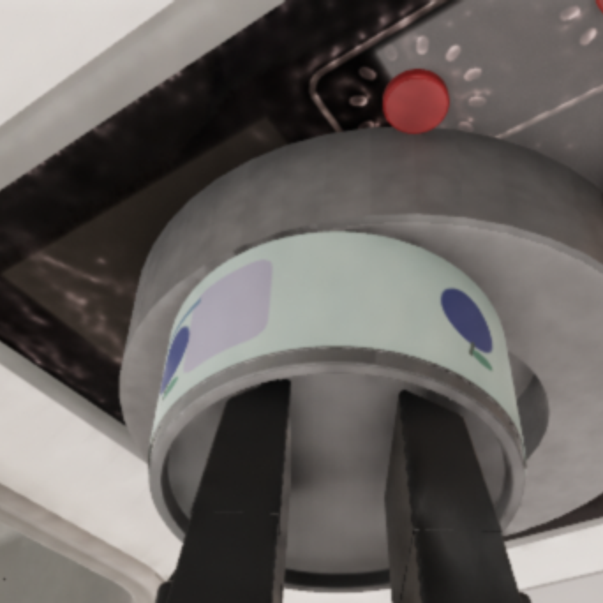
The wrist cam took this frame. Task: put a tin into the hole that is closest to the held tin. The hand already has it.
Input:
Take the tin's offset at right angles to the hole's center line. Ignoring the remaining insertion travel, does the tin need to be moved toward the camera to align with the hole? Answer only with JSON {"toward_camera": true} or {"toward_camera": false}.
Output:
{"toward_camera": false}
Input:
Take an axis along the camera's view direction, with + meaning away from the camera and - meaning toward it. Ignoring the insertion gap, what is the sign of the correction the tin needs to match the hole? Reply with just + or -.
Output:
+
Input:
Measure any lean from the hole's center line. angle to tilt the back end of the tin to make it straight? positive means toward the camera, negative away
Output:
-6°
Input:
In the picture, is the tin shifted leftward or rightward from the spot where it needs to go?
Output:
It's shifted leftward.
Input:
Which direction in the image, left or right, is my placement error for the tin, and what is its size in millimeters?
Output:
Left, 11 mm
